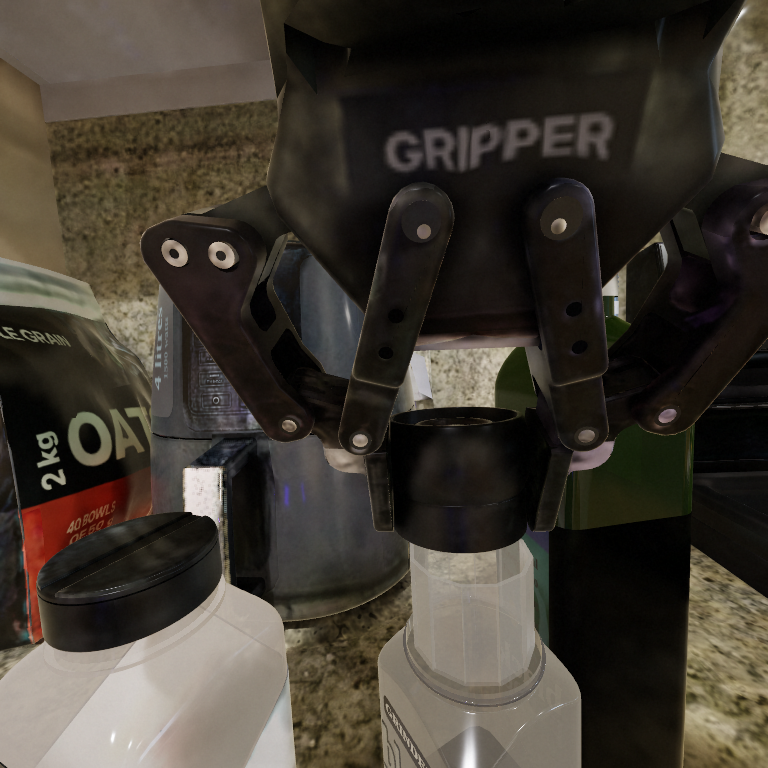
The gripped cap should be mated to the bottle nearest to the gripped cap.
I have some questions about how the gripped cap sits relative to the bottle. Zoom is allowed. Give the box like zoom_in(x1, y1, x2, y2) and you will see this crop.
zoom_in(350, 390, 600, 640)
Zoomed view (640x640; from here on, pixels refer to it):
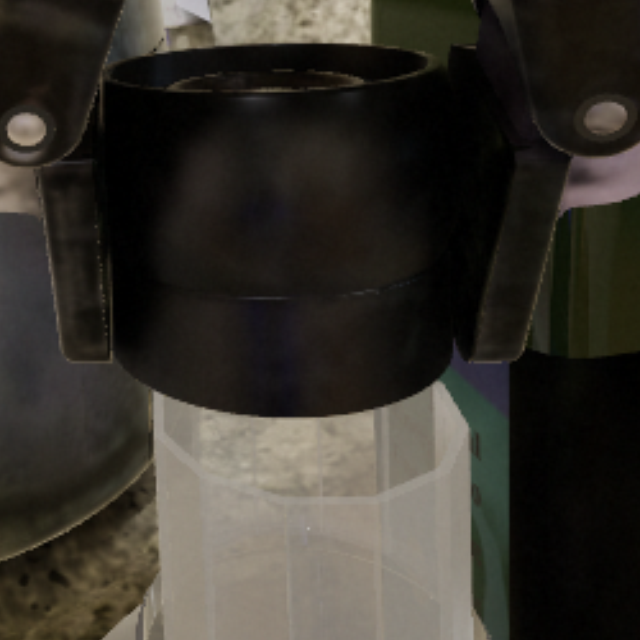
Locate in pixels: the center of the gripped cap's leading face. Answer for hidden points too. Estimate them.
x=276, y=336
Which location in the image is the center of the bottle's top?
x=302, y=407
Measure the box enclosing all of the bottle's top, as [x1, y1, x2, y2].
[151, 336, 465, 505]
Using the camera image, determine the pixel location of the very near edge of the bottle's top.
x=308, y=506
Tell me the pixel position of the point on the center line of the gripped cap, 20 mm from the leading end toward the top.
x=269, y=197
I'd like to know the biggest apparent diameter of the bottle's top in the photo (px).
317
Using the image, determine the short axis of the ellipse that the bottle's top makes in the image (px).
167
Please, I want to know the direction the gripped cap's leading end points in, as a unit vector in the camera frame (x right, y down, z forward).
[0.06, 1.00, 0.05]
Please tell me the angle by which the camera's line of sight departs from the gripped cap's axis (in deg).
67
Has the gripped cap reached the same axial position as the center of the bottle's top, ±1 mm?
no
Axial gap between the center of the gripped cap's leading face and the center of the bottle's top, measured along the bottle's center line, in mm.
6.1 mm
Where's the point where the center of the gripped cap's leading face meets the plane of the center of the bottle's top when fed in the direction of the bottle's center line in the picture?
x=278, y=377
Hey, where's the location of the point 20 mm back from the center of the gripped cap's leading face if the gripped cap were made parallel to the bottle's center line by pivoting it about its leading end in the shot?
x=271, y=200
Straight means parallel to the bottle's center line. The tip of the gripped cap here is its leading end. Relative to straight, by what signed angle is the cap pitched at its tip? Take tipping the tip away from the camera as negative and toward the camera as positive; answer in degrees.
+3°
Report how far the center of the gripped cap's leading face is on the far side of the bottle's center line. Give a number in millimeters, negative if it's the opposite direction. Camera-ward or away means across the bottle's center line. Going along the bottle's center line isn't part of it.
7.9
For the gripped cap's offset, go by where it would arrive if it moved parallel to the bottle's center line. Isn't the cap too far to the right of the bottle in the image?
No
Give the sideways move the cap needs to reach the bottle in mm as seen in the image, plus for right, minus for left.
+3.2 mm
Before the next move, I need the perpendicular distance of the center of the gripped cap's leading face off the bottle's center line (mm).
8.5
